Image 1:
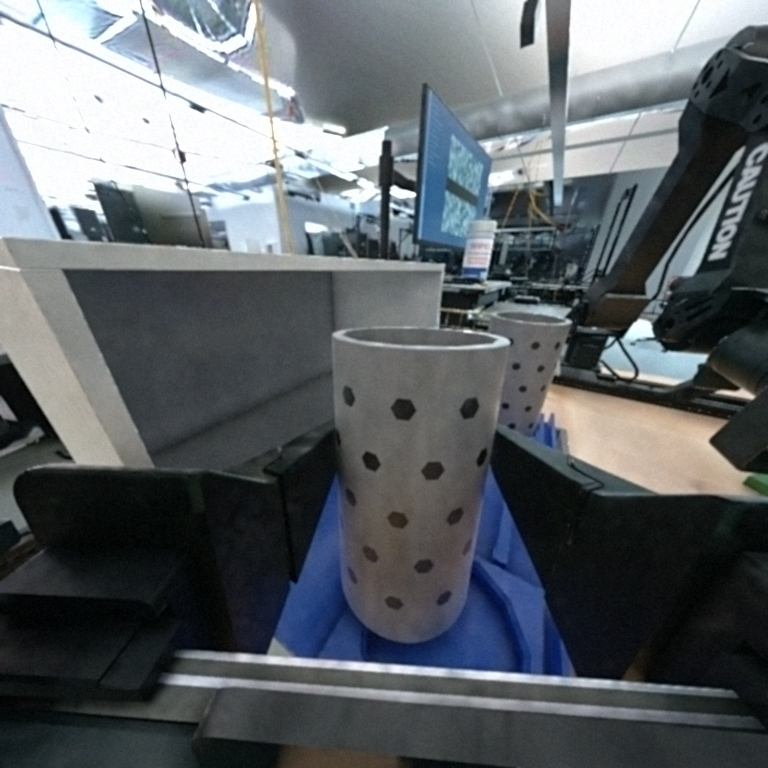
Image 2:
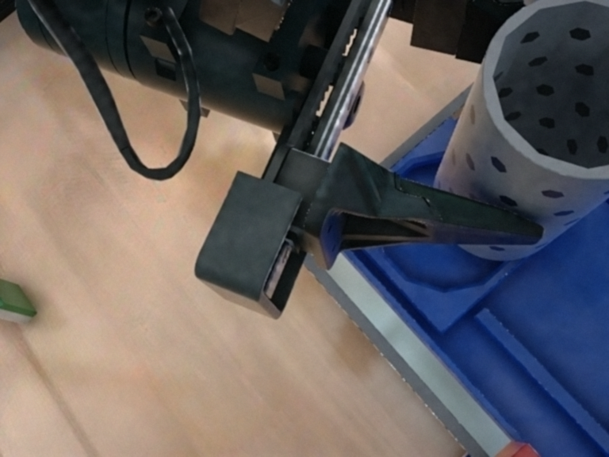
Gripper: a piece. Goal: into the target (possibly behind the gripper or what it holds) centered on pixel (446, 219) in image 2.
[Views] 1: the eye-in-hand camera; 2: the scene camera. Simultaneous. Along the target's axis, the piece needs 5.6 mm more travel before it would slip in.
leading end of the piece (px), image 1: x=403, y=565
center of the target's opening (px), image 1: x=441, y=623
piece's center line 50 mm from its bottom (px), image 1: x=408, y=476
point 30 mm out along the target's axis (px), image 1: x=451, y=582
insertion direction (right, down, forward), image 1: [-0.03, 0.91, 0.42]
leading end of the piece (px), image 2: x=498, y=196
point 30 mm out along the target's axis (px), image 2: x=447, y=197
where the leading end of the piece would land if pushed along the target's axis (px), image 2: x=497, y=201
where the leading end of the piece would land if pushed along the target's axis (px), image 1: x=402, y=572
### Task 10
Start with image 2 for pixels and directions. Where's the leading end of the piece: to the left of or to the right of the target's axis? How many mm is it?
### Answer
right, 20.8 mm
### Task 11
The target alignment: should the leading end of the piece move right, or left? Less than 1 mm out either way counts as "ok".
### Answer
left
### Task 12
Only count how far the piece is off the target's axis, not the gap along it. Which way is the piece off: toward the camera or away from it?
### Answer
Away from the camera, 12.6 mm.
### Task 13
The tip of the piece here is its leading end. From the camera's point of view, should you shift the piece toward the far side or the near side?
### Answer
The near side
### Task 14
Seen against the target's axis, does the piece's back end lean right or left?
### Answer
right
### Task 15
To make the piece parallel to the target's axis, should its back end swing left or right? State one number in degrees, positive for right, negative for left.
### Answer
-8
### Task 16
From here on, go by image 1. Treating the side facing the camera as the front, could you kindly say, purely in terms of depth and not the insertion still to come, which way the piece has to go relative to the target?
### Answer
Toward the front
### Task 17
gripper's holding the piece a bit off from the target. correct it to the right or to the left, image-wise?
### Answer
to the right
